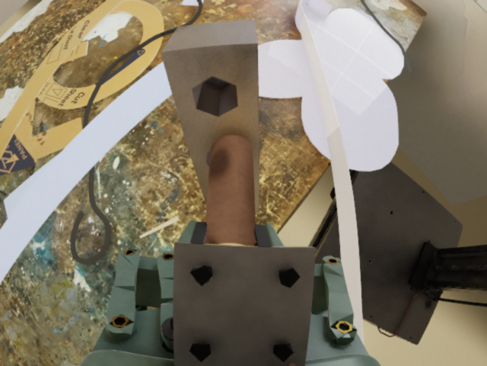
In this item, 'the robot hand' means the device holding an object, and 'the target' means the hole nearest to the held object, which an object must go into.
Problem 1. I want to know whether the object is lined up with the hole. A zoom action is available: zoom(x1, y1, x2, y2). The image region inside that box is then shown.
zoom(140, 70, 350, 280)
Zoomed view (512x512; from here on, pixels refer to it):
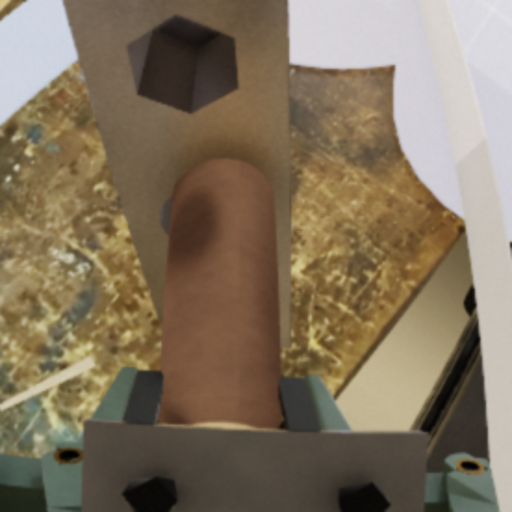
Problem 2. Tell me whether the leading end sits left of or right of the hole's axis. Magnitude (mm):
right, 5 mm
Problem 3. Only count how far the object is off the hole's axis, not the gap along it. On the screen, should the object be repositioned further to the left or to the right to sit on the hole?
It should be repositioned further to the left.
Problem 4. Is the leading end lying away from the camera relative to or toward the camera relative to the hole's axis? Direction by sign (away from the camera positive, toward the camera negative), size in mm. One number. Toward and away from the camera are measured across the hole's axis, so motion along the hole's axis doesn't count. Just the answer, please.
-23
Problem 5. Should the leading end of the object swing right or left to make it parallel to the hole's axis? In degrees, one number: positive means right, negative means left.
1
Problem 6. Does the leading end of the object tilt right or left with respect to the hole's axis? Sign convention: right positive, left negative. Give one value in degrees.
-1
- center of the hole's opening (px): (207, 220)
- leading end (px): (223, 189)
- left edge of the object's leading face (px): (177, 187)
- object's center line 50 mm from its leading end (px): (221, 313)
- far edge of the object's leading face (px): (221, 218)
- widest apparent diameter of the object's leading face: 92 px
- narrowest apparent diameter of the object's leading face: 62 px
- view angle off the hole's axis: 49 degrees
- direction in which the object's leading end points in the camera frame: [-0.01, -0.82, 0.57]
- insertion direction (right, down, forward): [0.00, -0.81, 0.59]
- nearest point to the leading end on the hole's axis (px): (207, 230)
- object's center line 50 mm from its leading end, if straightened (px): (218, 311)
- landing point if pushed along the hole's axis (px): (224, 178)
